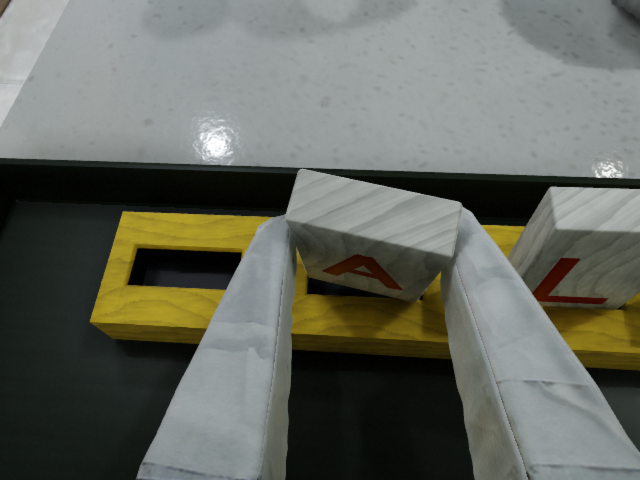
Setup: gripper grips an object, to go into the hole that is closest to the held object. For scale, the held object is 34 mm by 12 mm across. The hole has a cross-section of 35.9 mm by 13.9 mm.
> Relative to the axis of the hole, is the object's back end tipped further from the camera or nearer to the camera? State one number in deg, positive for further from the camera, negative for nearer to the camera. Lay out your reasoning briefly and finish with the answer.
Leading end at (365, 271)
50 mm back along its center line: (372, 220)
If it were straight, that would be at (370, 175)
The difference has a component of 41.4 px nearer to the camera
At about 3.95 px/mm, that's 41.4 / 3.95 = 10.5 mm
Its back end leans asin(10.5 / 50) = 12° that way, so its leading end points further from the camera
Answer: -12

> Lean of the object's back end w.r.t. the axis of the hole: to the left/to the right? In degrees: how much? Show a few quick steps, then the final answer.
Leading end at (365, 271)
50 mm back along its center line: (372, 220)
If it were straight, that would be at (370, 175)
The difference has a component of 3.9 px to the right
At about 4.7 px/mm, that's 3.9 / 4.7 = 0.8 mm
Its back end leans asin(0.8 / 50) = 1° that way, so its leading end points to the left
Answer: 1° right

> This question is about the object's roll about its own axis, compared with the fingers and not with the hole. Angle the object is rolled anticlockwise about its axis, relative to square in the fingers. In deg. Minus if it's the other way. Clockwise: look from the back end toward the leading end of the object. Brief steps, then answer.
Across its leading end, its midline runs from (311, 258) to (420, 284)
Square in the fingers, that would run from (309, 271) to (421, 270)
So it's rolled about 14° clockwise
Answer: -14

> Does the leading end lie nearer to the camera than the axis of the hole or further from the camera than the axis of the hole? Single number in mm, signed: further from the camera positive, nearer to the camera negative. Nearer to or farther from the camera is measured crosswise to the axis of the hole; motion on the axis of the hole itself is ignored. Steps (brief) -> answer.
Leading end at (365, 271), hole at (365, 275)
Gap along the axis ≈ 4.1 mm
Pushed straight in, it lands at (365, 276)
Its miss has a component of 1.2 px nearer to the camera
Scale that way ≈ 2.94 px/mm
Offset = 1.2 / 2.94 = 0.4 mm
Answer: -0.4

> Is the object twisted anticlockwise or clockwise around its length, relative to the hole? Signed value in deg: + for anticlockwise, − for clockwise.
-10
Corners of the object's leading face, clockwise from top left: (316, 240), (424, 265), (416, 303), (306, 277)
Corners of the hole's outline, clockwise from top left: (309, 252), (423, 257), (424, 300), (305, 294)
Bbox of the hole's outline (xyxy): [305, 252, 424, 300]
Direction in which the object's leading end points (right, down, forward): [0.06, 0.27, 0.96]
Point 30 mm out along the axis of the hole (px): (367, 228)
